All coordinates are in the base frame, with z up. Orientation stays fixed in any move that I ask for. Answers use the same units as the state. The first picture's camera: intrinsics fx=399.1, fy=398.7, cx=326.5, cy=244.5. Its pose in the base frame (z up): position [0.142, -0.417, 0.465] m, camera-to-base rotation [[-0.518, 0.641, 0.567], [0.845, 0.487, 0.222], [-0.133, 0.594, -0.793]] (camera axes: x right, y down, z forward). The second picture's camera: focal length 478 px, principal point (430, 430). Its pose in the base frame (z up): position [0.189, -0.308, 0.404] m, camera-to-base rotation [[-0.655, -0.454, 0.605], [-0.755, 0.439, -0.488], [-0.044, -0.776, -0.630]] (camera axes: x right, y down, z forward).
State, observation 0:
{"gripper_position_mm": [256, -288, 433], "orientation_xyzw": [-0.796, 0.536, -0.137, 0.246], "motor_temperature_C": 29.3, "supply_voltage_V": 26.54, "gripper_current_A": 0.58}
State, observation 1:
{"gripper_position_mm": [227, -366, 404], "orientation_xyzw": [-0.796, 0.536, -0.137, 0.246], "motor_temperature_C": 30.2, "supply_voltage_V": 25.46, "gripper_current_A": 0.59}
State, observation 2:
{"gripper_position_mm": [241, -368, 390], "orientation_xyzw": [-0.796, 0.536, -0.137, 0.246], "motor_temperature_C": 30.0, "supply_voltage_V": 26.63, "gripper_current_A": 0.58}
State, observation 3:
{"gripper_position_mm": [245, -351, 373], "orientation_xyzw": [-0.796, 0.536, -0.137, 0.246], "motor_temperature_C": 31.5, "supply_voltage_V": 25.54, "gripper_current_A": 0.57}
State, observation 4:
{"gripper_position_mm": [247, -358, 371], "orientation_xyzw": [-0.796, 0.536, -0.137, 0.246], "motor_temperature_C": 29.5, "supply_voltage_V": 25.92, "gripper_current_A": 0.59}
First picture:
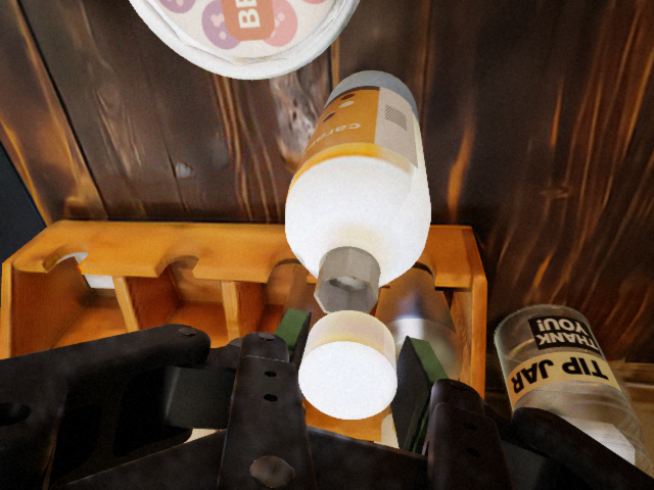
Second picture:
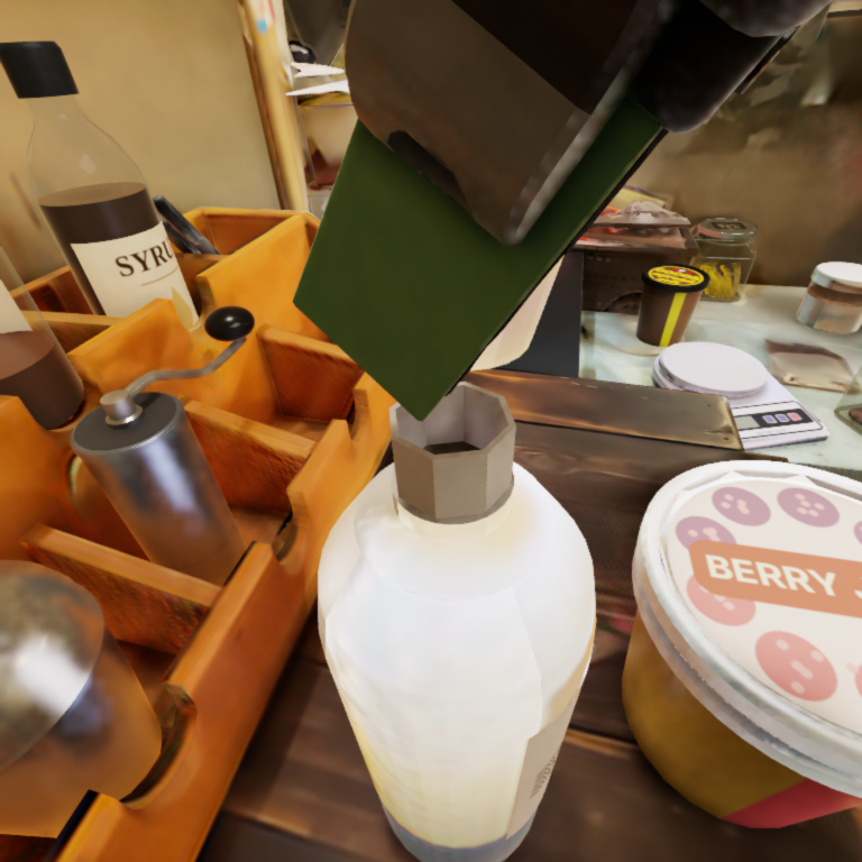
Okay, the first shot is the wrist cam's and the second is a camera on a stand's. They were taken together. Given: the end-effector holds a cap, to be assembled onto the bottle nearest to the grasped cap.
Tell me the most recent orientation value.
[-0.796, 0.536, -0.137, 0.246]
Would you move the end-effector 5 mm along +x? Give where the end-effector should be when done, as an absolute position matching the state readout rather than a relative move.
[252, -358, 371]
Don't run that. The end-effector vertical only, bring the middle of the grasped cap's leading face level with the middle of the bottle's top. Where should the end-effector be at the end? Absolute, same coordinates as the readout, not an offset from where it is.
[247, -358, 345]
